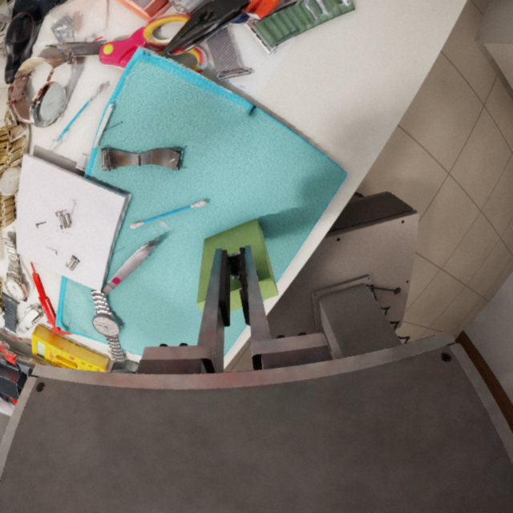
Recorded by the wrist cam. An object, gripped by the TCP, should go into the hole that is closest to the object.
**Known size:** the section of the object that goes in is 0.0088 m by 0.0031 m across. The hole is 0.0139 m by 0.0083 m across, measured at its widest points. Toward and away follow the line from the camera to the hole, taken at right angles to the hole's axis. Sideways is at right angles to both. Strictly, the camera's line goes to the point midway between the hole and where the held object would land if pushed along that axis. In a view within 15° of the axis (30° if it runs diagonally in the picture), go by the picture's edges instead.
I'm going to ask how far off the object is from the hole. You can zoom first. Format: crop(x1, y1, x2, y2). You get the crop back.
crop(180, 210, 280, 310)
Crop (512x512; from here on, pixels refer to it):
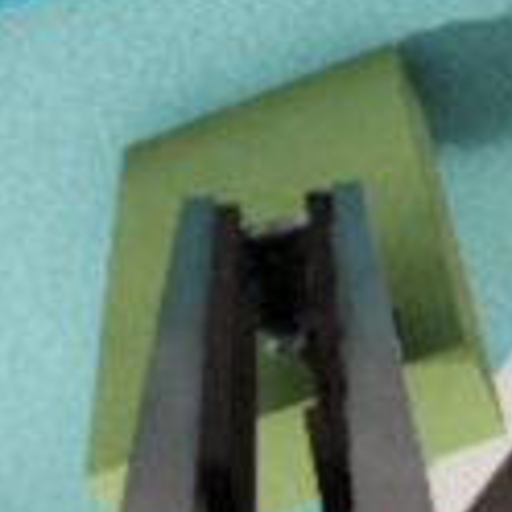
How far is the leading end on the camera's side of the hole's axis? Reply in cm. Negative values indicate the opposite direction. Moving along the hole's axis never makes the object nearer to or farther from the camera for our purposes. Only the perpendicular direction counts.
-0.3
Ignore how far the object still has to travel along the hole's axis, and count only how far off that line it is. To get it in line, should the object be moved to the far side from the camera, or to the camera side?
To the camera side, 3 mm.
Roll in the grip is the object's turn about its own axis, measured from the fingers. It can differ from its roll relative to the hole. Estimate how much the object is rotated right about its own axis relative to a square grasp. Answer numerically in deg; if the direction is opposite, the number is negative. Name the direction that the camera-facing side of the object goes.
6
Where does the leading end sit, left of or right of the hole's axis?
left
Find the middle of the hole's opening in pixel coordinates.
(347, 345)
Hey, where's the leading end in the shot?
(297, 344)
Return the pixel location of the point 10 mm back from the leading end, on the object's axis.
(278, 283)
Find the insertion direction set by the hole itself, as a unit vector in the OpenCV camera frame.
[0.36, 0.76, 0.55]
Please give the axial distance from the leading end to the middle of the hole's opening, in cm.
0.1 cm
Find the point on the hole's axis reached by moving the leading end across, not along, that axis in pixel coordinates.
(343, 337)
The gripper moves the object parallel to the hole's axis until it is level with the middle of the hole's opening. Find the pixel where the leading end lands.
(302, 353)
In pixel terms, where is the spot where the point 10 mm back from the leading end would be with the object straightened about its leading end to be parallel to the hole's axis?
(265, 287)
